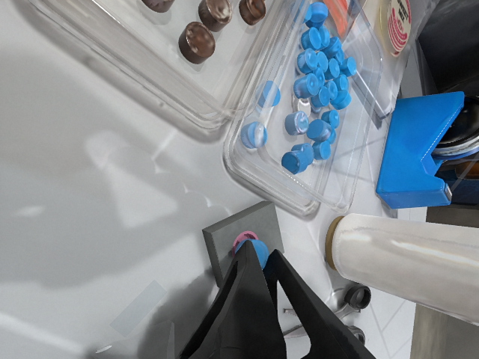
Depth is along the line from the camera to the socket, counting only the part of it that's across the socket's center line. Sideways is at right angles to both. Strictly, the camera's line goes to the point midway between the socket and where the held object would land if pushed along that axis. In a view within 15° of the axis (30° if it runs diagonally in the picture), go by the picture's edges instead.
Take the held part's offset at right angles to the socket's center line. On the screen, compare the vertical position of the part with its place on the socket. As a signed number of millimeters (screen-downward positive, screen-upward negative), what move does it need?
-3 mm
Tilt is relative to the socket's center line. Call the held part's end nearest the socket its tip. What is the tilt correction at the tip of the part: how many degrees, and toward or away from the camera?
16° toward the camera
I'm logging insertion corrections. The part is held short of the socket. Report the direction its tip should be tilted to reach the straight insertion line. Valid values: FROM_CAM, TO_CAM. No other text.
TO_CAM
